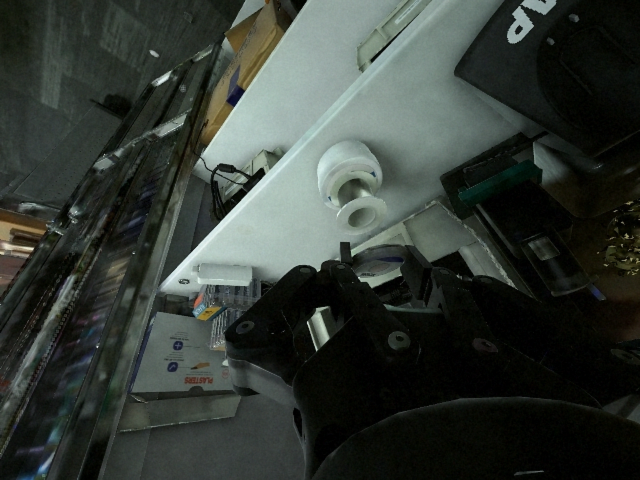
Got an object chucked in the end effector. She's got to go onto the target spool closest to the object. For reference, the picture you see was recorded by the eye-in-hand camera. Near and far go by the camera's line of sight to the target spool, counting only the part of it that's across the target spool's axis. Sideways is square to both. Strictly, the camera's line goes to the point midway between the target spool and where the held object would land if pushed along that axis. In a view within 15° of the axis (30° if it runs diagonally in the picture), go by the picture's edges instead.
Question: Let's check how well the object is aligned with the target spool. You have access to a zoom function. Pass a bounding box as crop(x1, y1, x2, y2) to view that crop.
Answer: crop(300, 170, 420, 290)
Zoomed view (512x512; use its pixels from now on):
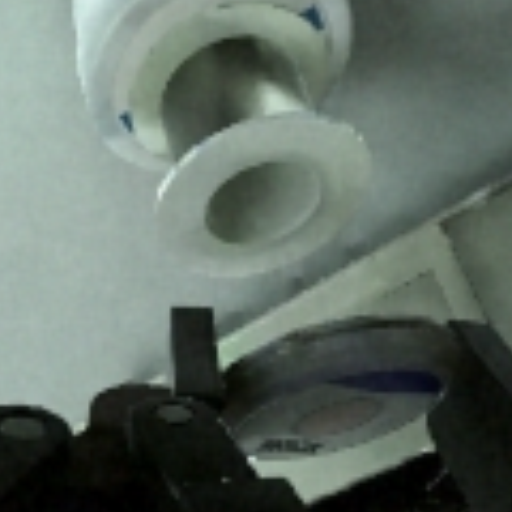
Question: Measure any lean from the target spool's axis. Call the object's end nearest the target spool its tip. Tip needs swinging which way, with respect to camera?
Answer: Away from the camera.
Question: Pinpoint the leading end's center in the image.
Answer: x=316, y=356
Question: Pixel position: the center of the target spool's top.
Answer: x=264, y=205
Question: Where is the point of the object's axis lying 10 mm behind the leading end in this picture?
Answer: x=334, y=410
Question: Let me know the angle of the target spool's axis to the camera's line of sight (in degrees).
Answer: 52
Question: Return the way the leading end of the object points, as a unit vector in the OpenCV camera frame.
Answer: [-0.18, -0.85, 0.49]
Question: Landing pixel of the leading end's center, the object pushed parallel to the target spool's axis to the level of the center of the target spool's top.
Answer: x=264, y=206
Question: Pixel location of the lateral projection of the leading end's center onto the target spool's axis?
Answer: x=315, y=356
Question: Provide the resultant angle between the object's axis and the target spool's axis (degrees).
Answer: 6
